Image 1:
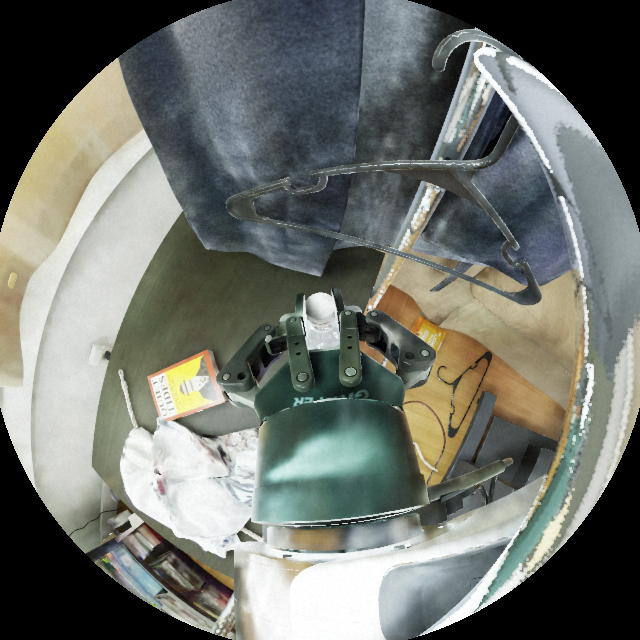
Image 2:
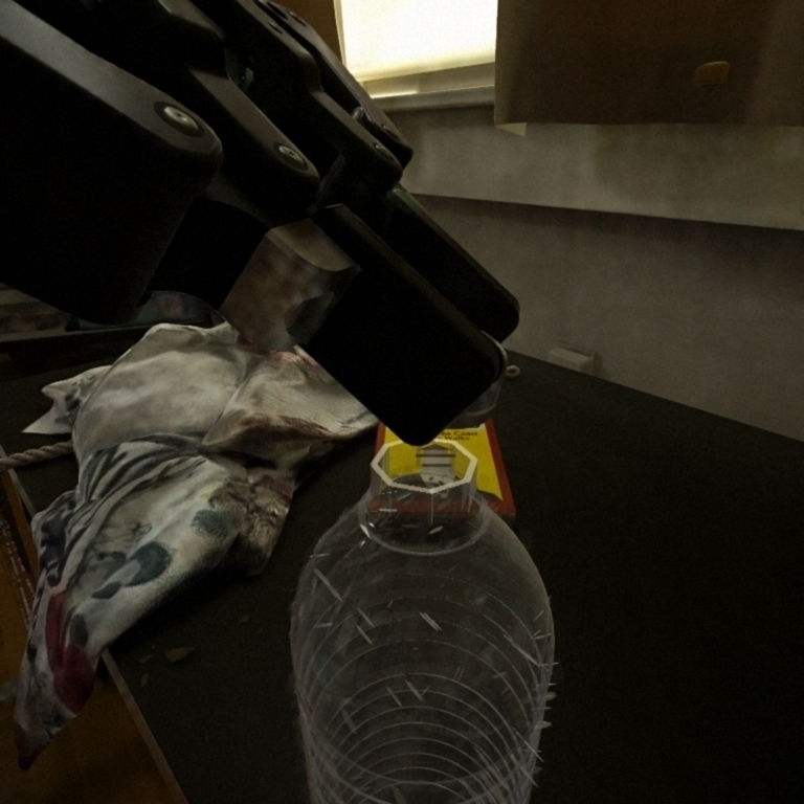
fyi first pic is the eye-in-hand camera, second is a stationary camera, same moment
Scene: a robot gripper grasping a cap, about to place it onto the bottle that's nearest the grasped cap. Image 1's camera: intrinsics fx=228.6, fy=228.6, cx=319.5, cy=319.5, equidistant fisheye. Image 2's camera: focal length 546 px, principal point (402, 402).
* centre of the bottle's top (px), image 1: (321, 315)
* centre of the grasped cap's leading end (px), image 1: (320, 311)
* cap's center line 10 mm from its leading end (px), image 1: (320, 306)
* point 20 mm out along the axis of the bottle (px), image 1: (321, 310)
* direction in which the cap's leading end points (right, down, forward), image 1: [0.08, 0.44, 0.90]
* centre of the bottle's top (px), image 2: (424, 461)
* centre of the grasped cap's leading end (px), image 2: (425, 391)
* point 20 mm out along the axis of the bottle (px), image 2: (426, 375)
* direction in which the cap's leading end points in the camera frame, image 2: [-0.22, 0.85, 0.47]
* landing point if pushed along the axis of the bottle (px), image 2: (423, 461)
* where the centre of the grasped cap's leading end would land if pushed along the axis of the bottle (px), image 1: (321, 316)
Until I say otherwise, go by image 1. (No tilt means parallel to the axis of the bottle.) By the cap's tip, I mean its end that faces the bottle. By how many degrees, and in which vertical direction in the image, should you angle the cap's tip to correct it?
13° up
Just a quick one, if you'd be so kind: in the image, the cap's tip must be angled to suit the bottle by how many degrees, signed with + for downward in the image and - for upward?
-13°
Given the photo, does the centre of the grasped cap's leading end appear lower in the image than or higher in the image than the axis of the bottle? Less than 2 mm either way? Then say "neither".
neither
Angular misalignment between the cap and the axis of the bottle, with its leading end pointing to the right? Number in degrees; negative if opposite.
+2
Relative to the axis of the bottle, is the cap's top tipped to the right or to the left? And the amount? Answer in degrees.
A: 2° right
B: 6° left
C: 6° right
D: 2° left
D
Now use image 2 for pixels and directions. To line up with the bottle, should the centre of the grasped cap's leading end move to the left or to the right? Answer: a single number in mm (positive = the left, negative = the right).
-0.2
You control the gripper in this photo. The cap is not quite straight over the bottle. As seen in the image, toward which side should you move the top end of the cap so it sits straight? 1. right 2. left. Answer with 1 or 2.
2
